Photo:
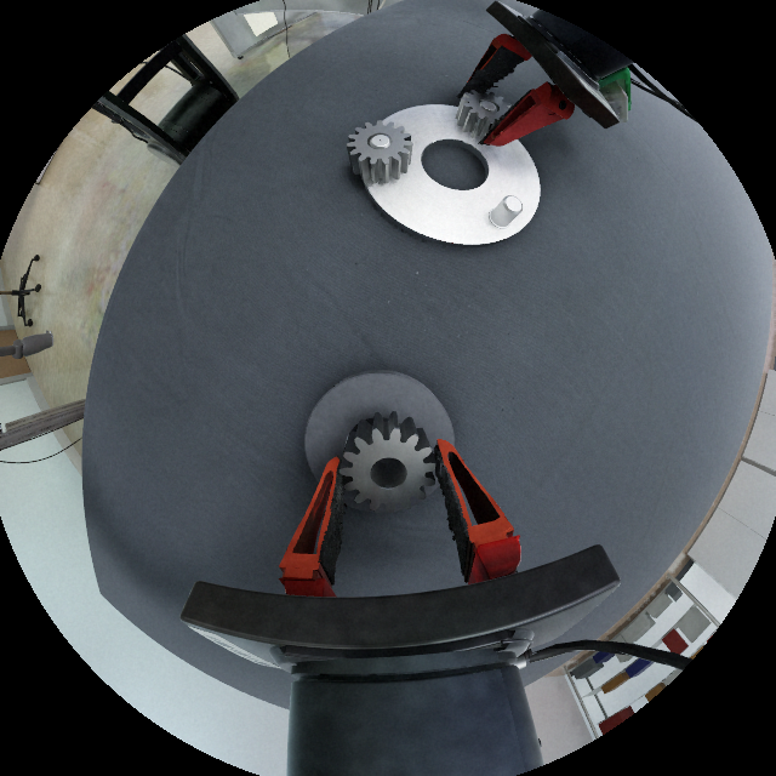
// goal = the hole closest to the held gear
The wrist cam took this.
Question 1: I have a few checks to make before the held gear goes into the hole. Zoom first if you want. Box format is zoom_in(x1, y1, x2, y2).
zoom_in(320, 330, 480, 490)
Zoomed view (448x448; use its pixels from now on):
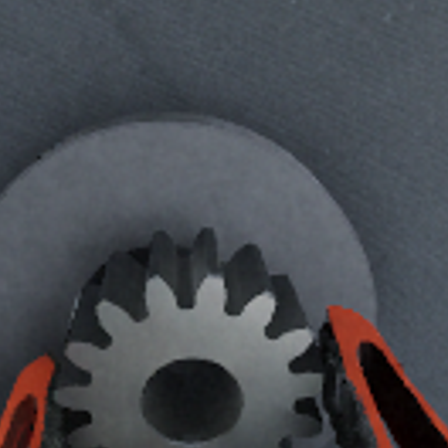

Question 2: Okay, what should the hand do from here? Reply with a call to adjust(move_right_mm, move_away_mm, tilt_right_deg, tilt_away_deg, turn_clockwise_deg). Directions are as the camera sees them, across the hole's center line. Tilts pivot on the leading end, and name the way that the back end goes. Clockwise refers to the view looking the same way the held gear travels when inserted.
adjust(-5.0, 13.9, -1, -1, 0)
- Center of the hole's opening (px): (164, 336)
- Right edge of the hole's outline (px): (260, 340)
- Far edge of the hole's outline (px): (161, 420)
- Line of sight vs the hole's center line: 22°
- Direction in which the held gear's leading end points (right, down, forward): [-0.02, -0.19, 0.98]
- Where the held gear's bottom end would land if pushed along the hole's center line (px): (189, 280)
